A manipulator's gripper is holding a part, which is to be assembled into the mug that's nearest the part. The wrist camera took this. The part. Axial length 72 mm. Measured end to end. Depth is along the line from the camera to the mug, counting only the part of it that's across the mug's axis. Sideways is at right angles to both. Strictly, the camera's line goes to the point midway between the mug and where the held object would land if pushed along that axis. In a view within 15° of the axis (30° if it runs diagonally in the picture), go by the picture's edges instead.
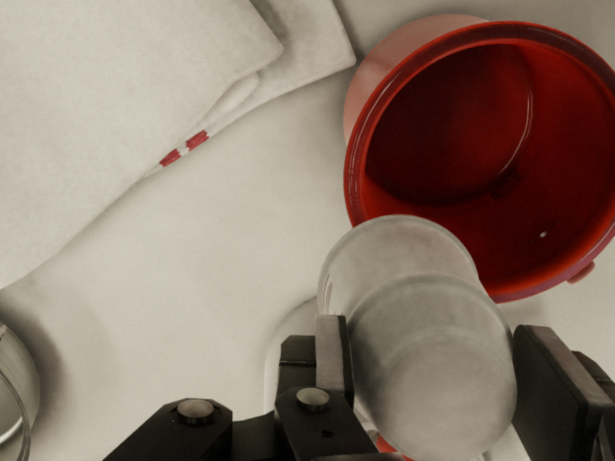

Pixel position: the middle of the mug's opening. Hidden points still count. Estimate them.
(491, 174)

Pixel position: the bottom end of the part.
(397, 292)

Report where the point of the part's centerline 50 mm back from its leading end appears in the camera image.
(427, 360)

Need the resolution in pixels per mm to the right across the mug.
3.3

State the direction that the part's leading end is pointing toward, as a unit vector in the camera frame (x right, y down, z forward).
[0.02, -0.19, 0.98]

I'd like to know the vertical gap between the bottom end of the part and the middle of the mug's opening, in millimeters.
29.2 mm

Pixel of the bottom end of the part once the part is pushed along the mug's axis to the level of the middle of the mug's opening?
(383, 251)

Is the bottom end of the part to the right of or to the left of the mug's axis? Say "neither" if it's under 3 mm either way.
Left

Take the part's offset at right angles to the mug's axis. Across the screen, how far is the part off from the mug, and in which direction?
40.8 mm to the left

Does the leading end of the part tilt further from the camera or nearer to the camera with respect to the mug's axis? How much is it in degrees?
Further, 9 degrees

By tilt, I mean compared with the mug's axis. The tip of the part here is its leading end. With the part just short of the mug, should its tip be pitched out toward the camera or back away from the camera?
Out toward the camera

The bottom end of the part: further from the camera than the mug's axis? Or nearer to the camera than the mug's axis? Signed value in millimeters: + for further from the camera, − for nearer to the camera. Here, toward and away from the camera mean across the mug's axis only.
5.3

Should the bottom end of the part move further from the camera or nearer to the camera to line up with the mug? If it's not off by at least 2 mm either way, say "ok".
Nearer
